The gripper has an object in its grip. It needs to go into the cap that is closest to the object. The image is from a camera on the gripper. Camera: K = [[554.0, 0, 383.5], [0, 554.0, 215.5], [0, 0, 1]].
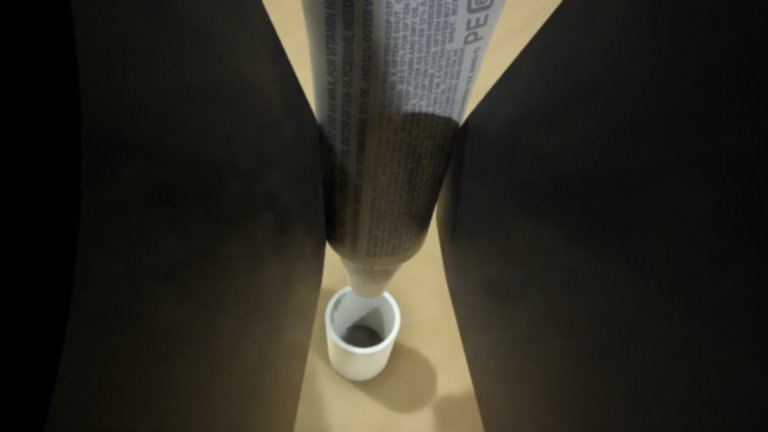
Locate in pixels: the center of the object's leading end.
(368, 283)
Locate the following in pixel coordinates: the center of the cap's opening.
(363, 316)
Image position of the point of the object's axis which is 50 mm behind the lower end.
(403, 19)
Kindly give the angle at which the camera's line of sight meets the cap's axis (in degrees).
25°
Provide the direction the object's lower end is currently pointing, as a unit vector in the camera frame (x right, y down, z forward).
[-0.09, 0.64, 0.77]
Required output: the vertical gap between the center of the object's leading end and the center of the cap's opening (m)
0.0172 m
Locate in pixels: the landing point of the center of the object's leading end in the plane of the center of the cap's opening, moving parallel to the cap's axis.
(362, 324)
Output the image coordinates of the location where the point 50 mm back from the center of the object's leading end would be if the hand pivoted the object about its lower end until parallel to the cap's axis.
(403, 44)
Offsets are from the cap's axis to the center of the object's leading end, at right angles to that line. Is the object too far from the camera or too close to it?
Too close to the camera, by 1.6 mm.
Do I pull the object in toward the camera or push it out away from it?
Push it out away from the camera, 1.6 mm.
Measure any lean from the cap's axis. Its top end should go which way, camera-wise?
Toward the camera.
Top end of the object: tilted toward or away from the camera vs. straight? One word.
away
